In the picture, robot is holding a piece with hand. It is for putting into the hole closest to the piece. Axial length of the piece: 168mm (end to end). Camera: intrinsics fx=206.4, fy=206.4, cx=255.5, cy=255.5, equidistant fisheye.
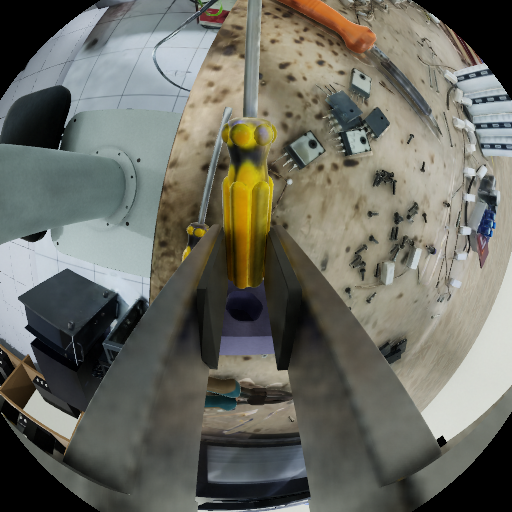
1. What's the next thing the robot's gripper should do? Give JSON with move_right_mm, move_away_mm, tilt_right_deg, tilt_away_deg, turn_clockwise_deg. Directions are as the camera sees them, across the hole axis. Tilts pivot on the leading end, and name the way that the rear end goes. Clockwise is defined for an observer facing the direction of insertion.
{"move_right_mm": 3.2, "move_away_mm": -7.4, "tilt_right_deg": 13, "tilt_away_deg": 3, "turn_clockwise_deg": 0}
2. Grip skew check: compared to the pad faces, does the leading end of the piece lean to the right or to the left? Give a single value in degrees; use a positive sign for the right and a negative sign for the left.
0
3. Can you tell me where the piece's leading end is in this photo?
(246, 278)
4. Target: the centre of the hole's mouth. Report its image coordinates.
(243, 305)
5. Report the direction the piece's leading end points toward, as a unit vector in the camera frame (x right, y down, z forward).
[-0.04, 0.79, 0.61]
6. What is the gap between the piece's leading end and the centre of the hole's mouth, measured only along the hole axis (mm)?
10.8 mm
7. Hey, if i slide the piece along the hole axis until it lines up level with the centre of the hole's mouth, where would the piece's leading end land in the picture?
(241, 293)
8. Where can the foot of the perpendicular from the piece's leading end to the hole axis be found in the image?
(249, 291)
